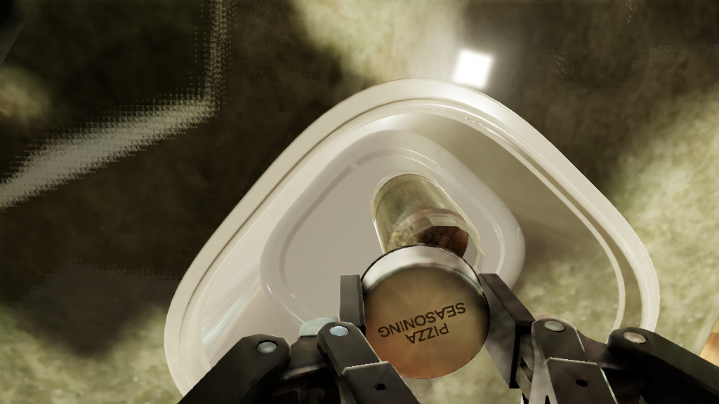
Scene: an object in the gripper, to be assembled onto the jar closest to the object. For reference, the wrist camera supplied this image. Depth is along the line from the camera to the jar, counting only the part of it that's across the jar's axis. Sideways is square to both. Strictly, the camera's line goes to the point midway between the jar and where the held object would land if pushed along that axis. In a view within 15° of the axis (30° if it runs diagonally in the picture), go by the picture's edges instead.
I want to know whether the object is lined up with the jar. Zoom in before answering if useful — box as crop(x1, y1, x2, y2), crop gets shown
crop(240, 144, 500, 404)
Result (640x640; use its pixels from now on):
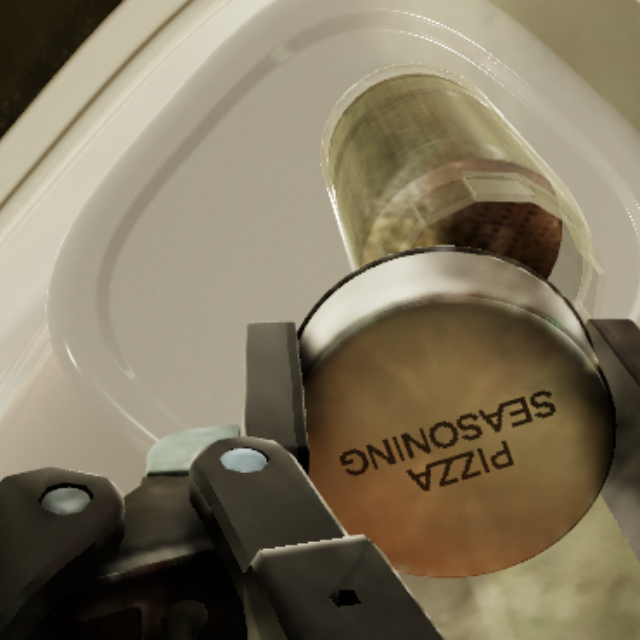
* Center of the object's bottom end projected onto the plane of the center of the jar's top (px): (413, 318)

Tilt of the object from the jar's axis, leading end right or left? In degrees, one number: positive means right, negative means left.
4

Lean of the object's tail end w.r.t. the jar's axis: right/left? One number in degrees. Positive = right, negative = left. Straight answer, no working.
-4
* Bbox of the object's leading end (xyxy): [284, 244, 596, 519]
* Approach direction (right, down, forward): [-0.07, -0.29, 0.95]
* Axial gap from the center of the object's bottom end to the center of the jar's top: 22 mm
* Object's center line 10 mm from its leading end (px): (448, 425)
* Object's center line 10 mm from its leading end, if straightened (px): (454, 424)
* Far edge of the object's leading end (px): (498, 508)
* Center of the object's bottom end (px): (439, 387)
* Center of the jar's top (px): (493, 300)
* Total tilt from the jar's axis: 5 degrees
